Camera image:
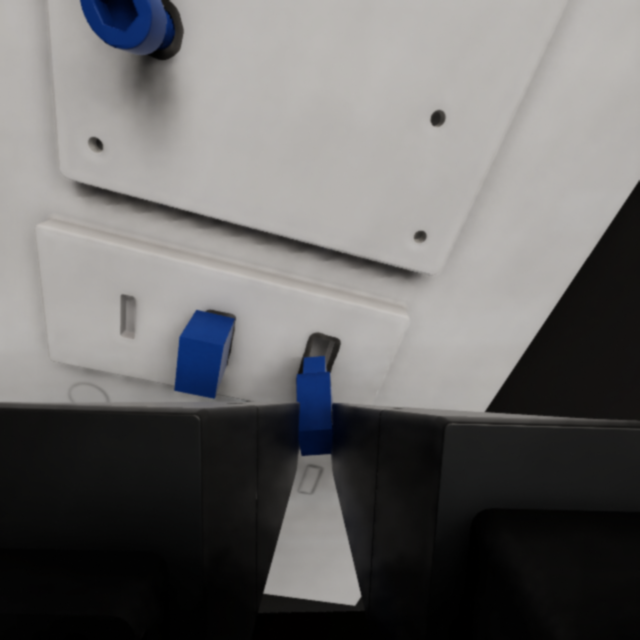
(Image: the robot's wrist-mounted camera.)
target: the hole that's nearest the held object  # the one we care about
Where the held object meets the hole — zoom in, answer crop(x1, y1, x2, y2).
crop(210, 300, 390, 480)
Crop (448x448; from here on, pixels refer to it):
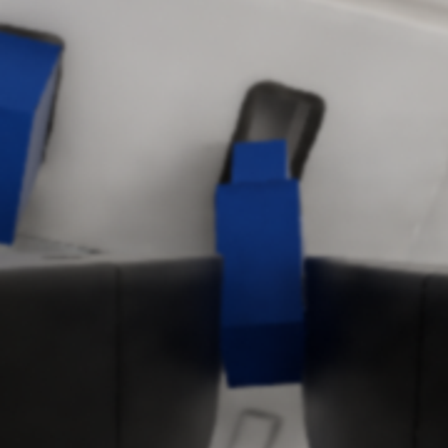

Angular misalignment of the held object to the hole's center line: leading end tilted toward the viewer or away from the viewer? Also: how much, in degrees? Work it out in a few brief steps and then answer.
Leading end at (267, 196)
20 mm back along its center line: (265, 310)
If it were straight, that would be at (266, 308)
The difference has a component of 2.4 px away from the viewer
At about 6.38 px/mm, that's 2.4 / 6.38 = 0.4 mm
Its rear end leans asin(0.4 / 20) = 1° that way, so its leading end points toward the viewer
Answer: 1° toward

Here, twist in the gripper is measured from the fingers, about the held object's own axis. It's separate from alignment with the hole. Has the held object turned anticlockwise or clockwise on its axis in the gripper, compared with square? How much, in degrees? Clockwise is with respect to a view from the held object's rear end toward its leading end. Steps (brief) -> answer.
Across its leading end, its midline runs from (241, 198) to (292, 195)
Square in the fingers, that would run from (241, 196) to (292, 197)
So it's rolled about 8° anticlockwise
Answer: 8° anticlockwise

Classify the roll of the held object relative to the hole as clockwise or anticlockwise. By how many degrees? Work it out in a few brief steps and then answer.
Across its leading end, its midline runs from (241, 198) to (292, 195)
Matched to the hole, that would run from (242, 191) to (291, 202)
So it's rolled about 21° anticlockwise
Answer: 21° anticlockwise

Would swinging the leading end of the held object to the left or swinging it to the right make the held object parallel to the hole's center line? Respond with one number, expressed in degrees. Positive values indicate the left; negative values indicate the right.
0
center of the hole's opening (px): (268, 154)
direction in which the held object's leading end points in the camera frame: [0.00, -0.51, 0.86]
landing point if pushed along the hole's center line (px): (267, 157)
